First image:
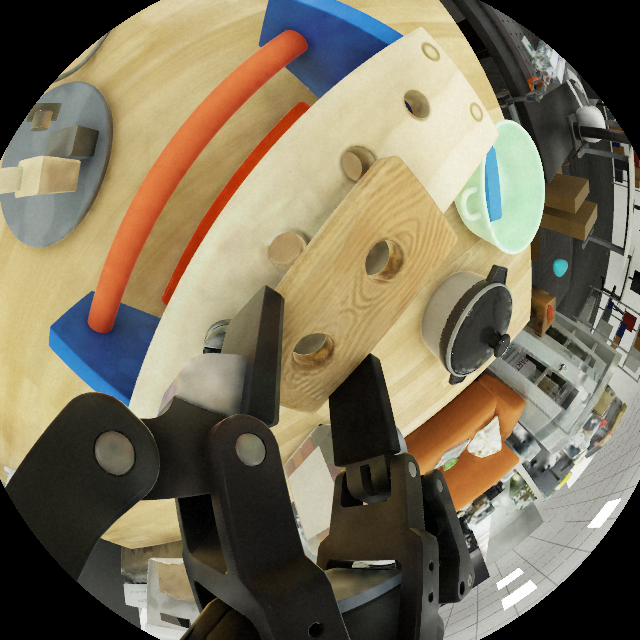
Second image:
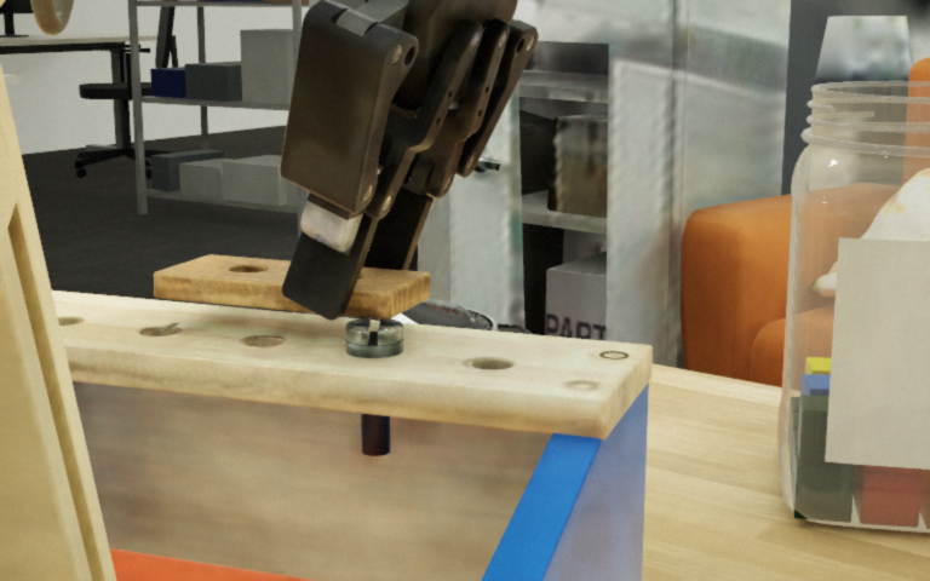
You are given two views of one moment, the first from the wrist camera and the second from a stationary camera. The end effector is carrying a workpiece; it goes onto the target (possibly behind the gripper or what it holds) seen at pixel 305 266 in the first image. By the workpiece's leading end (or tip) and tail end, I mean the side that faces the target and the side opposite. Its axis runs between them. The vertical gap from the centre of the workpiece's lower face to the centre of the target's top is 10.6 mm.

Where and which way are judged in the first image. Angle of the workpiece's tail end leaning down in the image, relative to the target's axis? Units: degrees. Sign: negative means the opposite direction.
1
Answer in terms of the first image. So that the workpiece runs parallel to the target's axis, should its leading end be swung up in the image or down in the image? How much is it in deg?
1 degree down
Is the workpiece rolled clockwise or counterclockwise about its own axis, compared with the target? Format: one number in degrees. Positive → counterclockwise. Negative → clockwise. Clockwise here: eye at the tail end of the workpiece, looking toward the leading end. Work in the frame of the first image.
1
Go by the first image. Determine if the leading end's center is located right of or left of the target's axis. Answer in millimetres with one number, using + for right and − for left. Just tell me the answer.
8.9
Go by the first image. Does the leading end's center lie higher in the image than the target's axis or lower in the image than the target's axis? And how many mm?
8.1 mm lower
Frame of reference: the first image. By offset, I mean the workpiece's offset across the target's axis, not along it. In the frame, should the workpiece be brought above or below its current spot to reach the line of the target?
Above
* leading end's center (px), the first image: (339, 295)
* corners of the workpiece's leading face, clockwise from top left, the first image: (380, 154), (443, 233), (307, 401), (220, 368)
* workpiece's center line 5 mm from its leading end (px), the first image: (345, 301)
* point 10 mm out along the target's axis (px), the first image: (313, 274)
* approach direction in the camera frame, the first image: [-0.30, -0.45, 0.84]
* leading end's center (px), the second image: (293, 297)
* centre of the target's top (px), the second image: (277, 335)
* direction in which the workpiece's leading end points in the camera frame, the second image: [-0.02, 0.98, 0.20]
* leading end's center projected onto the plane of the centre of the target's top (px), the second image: (294, 327)
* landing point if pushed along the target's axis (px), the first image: (329, 285)
